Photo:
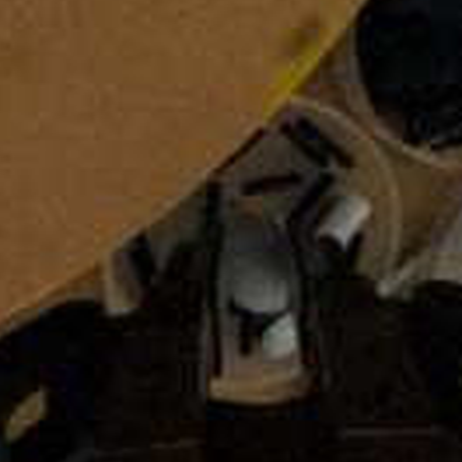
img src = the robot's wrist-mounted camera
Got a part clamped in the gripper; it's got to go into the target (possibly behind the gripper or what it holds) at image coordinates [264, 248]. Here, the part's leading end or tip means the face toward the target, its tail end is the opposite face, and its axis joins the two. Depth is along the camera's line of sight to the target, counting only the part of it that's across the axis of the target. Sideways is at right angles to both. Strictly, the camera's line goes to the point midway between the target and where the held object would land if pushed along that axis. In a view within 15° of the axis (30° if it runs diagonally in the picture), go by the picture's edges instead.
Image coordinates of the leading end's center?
(255, 252)
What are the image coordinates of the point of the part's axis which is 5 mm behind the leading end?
(256, 263)
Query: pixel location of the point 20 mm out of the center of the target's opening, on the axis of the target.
(288, 283)
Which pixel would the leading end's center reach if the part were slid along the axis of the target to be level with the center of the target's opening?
(252, 247)
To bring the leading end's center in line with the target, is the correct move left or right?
Right
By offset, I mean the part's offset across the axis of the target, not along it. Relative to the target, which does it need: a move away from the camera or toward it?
away
